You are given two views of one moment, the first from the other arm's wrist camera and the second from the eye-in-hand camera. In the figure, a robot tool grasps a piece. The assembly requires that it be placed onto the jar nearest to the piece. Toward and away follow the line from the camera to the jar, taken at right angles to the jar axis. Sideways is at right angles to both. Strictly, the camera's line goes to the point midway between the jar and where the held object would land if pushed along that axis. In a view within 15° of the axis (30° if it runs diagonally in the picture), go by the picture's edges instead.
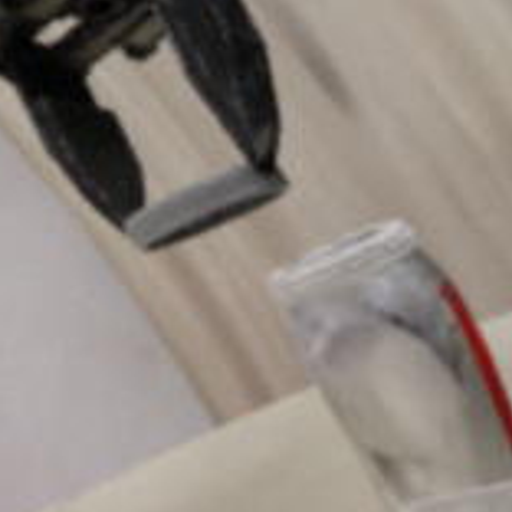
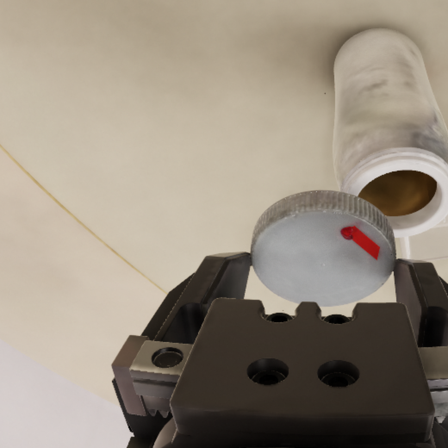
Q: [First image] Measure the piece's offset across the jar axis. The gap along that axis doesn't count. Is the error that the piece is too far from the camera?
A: Yes
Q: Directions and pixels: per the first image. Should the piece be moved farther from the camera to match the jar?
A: No
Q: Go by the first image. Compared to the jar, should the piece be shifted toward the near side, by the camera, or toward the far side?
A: Toward the near side, 14 mm.
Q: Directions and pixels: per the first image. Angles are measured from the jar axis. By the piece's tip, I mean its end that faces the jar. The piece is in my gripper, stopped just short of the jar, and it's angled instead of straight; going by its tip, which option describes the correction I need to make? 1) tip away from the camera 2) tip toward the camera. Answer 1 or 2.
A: 1
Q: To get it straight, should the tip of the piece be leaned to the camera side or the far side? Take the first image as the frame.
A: Lean it 5° to the far side.
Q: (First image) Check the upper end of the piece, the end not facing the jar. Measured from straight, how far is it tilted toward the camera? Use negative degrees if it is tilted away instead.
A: -5°
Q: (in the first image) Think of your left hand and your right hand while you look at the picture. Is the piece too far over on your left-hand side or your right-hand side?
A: It's too far over on the left-hand side.
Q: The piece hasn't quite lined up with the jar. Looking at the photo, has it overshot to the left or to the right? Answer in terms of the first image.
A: It has overshot to the left.
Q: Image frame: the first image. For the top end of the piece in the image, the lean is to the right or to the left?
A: right
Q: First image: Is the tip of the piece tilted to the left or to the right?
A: The tip is tilted to the left.
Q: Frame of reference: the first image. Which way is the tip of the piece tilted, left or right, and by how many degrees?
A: Left, 3 degrees
